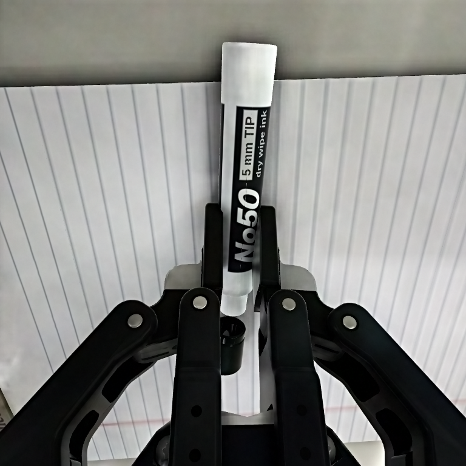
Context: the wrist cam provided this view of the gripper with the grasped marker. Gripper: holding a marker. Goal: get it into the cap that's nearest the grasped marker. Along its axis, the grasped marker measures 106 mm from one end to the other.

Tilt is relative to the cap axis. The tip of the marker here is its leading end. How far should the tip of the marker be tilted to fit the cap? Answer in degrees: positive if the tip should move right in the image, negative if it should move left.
-4°

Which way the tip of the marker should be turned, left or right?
It should be turned to the left.
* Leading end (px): [232, 307]
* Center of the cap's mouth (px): [229, 326]
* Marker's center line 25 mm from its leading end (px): [235, 260]
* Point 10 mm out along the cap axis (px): [232, 309]
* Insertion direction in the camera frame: [-0.13, 0.89, 0.45]
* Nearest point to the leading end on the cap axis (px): [232, 308]
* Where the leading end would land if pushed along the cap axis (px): [229, 325]
